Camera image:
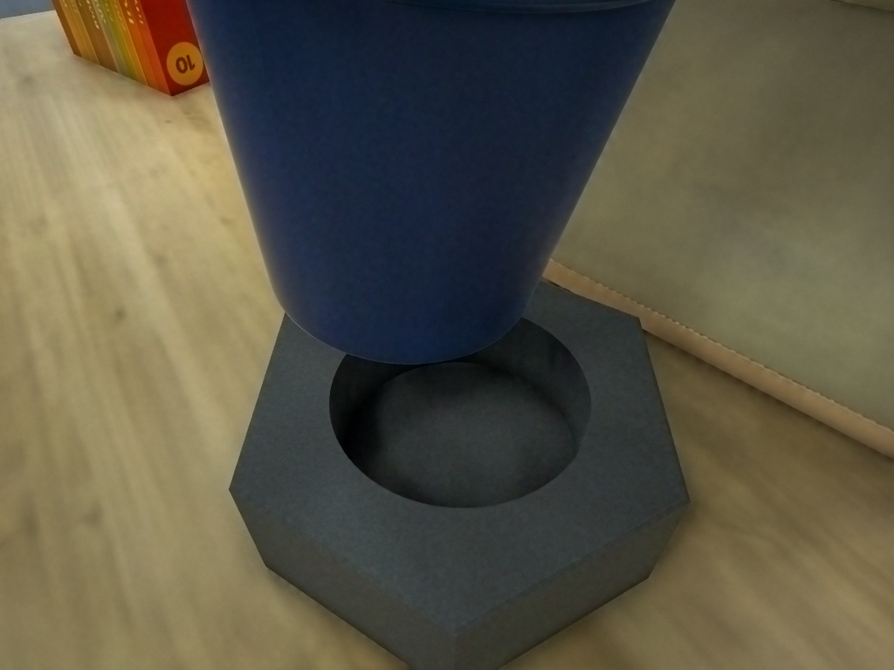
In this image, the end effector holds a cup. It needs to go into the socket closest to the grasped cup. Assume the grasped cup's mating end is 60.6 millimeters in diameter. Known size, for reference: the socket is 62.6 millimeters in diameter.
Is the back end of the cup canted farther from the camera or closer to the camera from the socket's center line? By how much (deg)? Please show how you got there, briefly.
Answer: If it were straight, the cup would be seen about 51° from end-on
It's seen about 48° from end-on
Its back end leans 51 - 48 = 3° closer to the camera, so its lower end points farther from the camera
Answer: 3° closer
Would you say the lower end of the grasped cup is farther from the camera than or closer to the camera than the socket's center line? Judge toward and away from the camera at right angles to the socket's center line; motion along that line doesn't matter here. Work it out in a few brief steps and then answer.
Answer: Lower end at (403, 267), socket at (460, 390)
Gap along the axis ≈ 31.3 mm
Pushed straight in, it lands at (409, 365)
Its miss has a component of 26.4 px farther from the camera
Scale that way ≈ 3.08 px/mm
Offset = 26.4 / 3.08 = 8.6 mm
Answer: farther
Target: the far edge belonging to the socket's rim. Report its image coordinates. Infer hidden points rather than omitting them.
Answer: (455, 303)
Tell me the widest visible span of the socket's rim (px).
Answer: 262
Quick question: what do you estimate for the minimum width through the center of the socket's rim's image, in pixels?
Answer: 203
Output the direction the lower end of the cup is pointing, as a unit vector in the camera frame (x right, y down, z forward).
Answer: [-0.12, 0.67, 0.74]
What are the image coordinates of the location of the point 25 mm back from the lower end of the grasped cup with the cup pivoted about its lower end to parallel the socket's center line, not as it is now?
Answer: (396, 162)
